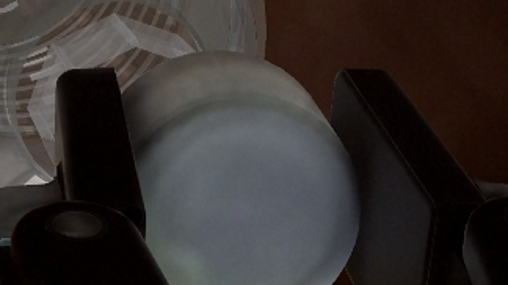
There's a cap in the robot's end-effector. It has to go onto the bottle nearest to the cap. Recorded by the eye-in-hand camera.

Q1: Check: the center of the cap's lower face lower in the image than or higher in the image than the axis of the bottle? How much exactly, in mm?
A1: lower, 2.9 mm

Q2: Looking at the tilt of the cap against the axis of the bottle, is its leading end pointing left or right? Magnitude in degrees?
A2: right, 6°

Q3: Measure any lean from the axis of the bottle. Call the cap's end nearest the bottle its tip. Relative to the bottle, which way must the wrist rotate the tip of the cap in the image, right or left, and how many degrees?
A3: Left, 6 degrees

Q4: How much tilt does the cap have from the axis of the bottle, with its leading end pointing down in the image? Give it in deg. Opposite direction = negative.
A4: -2

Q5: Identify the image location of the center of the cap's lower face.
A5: (211, 164)

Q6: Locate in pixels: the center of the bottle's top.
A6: (138, 128)

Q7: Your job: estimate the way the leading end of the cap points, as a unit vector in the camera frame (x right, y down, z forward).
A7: [-0.05, -0.22, 0.97]

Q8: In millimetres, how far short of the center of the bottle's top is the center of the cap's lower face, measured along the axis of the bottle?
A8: 6.4 mm

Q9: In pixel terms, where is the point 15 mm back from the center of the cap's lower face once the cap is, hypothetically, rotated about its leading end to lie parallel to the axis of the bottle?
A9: (247, 207)

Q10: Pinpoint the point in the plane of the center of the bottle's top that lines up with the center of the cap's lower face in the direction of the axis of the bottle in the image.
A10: (197, 147)

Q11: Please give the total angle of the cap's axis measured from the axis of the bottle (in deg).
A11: 6°
